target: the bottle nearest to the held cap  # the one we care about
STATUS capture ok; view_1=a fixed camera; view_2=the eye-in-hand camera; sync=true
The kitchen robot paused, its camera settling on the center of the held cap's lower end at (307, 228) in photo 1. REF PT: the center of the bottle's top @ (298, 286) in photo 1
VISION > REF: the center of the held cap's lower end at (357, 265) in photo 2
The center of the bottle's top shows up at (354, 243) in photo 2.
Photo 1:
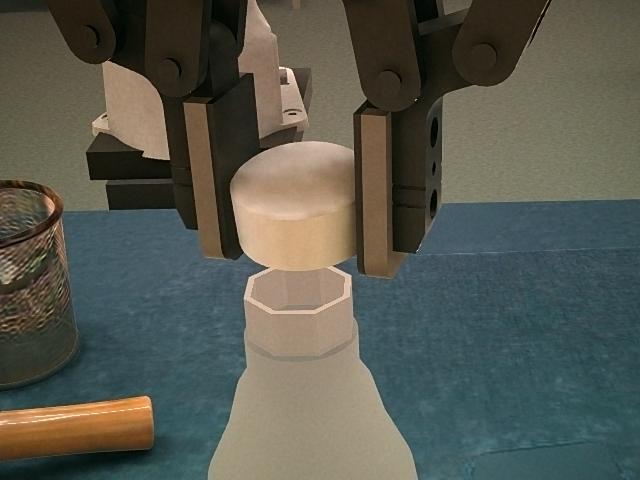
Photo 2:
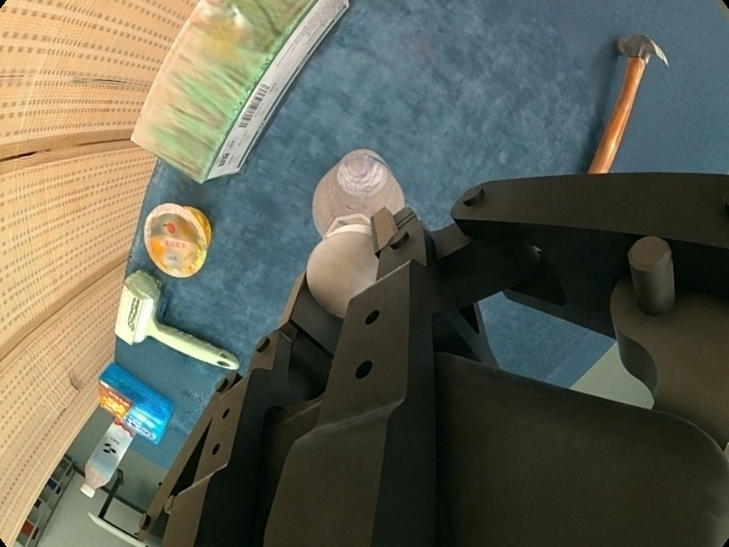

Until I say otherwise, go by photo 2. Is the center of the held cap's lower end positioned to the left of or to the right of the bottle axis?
right
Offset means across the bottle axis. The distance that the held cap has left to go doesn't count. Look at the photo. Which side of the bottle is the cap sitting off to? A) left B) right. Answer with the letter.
B
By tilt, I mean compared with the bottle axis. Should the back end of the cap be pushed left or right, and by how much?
Right, 7°
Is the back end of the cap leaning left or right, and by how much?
Left, 7°
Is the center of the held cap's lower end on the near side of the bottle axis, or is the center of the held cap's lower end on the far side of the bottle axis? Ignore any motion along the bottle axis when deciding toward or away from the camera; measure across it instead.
far side
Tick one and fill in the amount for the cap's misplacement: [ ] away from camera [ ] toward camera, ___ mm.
Away from camera, 3.9 mm
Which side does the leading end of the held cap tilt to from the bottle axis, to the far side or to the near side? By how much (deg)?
far side, 6°
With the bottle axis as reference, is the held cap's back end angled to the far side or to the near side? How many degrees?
near side, 6°
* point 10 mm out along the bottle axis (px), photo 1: (295, 246)
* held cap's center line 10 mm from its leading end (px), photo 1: (302, 191)
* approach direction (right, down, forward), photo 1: [0.06, 0.89, 0.45]
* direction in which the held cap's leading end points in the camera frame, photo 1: [0.11, 0.81, 0.58]
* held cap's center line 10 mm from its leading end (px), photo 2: (353, 274)
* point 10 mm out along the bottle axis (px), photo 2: (353, 252)
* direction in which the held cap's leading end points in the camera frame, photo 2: [0.11, -0.31, 0.94]
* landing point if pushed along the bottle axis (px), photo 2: (358, 253)
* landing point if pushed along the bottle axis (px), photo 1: (310, 278)
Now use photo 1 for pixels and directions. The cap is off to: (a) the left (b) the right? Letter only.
b
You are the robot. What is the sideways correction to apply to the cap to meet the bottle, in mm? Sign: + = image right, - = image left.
-2.9 mm
